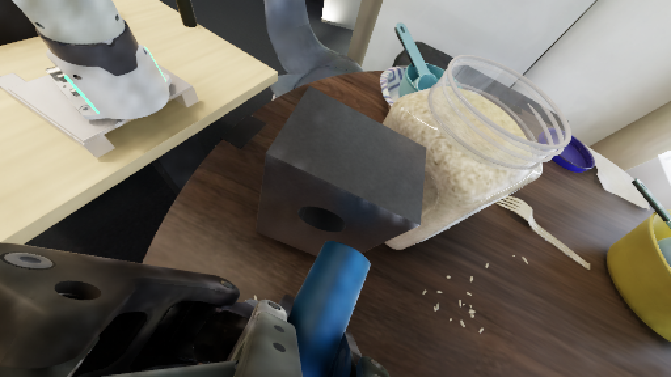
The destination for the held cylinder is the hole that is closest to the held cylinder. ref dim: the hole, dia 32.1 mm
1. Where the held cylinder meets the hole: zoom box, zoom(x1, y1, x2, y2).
zoom(240, 147, 470, 377)
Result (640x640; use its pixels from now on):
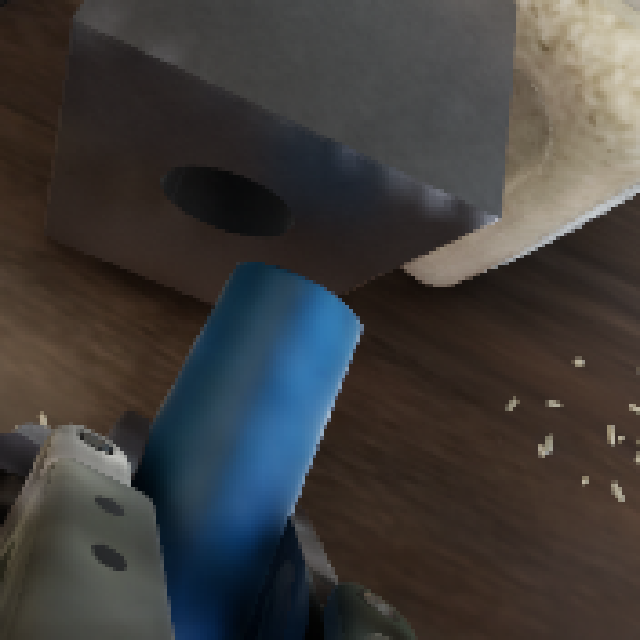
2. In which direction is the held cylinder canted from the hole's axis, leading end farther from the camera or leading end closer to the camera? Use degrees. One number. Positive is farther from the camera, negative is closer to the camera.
-1.2
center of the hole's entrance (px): [226, 204]
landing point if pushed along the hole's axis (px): [313, 236]
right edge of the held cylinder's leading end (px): [360, 331]
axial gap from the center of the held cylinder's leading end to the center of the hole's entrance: 15.1 mm
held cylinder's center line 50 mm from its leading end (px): [181, 549]
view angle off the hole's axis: 65.8°
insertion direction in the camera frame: [0.28, -0.79, 0.55]
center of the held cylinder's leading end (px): [297, 298]
